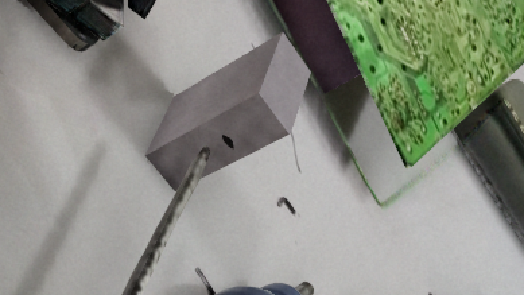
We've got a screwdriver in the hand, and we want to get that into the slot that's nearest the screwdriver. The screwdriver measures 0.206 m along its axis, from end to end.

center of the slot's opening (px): (228, 141)
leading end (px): (207, 148)
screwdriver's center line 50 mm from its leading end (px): (155, 248)
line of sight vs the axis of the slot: 36°
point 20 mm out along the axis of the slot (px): (214, 176)
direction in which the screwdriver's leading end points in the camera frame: [0.37, -0.70, 0.61]
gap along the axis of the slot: 11.1 mm
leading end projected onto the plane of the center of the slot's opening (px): (215, 129)
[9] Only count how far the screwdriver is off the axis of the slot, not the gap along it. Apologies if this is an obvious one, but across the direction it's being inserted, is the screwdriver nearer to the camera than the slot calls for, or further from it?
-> nearer
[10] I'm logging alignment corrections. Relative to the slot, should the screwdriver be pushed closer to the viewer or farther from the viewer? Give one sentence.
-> It should be pushed farther from the viewer.
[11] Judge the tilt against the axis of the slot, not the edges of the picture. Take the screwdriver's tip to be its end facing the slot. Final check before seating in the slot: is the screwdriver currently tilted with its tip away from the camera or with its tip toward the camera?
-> It is tilted with its tip 2° toward the camera.
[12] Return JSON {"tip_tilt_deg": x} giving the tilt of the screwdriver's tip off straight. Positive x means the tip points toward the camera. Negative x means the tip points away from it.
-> {"tip_tilt_deg": 2}
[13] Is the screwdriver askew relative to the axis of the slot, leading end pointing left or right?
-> right
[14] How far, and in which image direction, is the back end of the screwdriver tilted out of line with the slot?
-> 3° to the left
